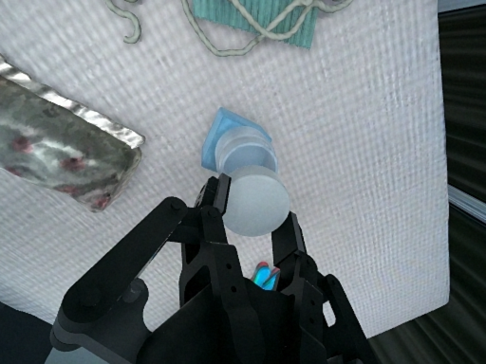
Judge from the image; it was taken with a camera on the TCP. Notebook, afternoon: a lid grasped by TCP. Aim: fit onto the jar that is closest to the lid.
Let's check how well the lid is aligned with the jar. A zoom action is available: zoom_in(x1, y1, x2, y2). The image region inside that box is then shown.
zoom_in(150, 110, 320, 280)
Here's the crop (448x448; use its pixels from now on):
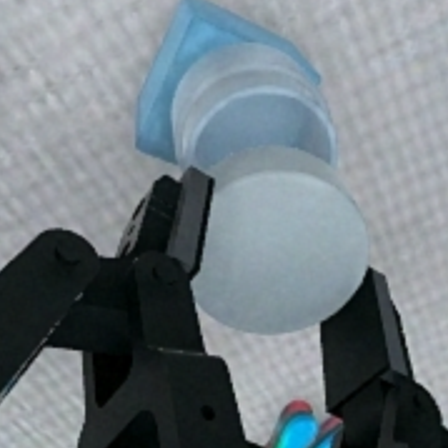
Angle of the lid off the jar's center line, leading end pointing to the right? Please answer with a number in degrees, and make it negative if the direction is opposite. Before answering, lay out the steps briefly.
Leading end at (268,226)
10 mm back along its center line: (272,243)
If it were straight, that would be at (275,244)
The difference has a component of 2.2 px to the left
At about 3.65 px/mm, that's 2.2 / 3.65 = 0.6 mm
Its back end leans asin(0.6 / 10) = 3° that way, so its leading end points to the right
Answer: 3
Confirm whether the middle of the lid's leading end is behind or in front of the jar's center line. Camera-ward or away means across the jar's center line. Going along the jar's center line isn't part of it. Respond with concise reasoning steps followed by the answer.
Leading end at (268,226), jar at (263,161)
Gap along the axis ≈ 9.8 mm
Pushed straight on, it lands at (262,209)
Its miss has a component of 44.5 px away from the viewer
Scale that way ≈ 2.95 px/mm
Offset = 44.5 / 2.95 = 15.1 mm
Answer: Behind
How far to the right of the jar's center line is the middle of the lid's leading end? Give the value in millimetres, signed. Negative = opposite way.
-5.1
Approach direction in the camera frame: [-0.14, -0.46, 0.88]
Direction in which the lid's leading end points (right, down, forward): [-0.07, -0.43, 0.90]
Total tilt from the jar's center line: 5°
